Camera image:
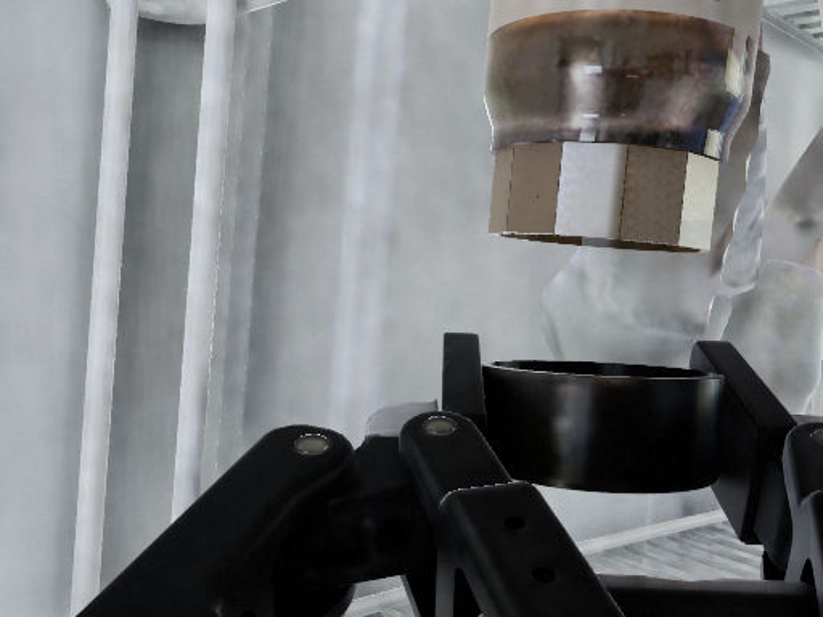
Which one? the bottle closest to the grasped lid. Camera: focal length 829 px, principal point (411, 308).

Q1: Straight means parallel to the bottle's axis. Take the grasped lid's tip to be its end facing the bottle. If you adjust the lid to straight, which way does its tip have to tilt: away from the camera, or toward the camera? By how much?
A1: Toward the camera, 2 degrees
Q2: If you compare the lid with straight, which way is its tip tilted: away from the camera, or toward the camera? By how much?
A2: Away from the camera, 2 degrees
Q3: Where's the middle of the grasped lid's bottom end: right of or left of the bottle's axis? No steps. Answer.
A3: right
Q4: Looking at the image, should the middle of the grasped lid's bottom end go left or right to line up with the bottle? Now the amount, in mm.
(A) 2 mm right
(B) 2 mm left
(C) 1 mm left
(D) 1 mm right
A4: B
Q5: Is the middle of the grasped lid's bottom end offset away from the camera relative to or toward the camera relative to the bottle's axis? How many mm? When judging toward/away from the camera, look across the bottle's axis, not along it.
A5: Can't tell exactly from this view: somewhere between 3 mm away and 25 mm away. A closer look or another angle would help.
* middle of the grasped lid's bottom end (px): (598, 368)
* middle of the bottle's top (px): (597, 244)
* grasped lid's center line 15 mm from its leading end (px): (595, 448)
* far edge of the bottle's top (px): (597, 249)
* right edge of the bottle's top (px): (711, 252)
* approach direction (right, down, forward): [0.09, -1.00, -0.04]
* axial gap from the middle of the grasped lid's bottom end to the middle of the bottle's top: 23 mm
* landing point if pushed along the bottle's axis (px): (610, 246)
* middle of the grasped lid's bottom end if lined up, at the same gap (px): (585, 369)
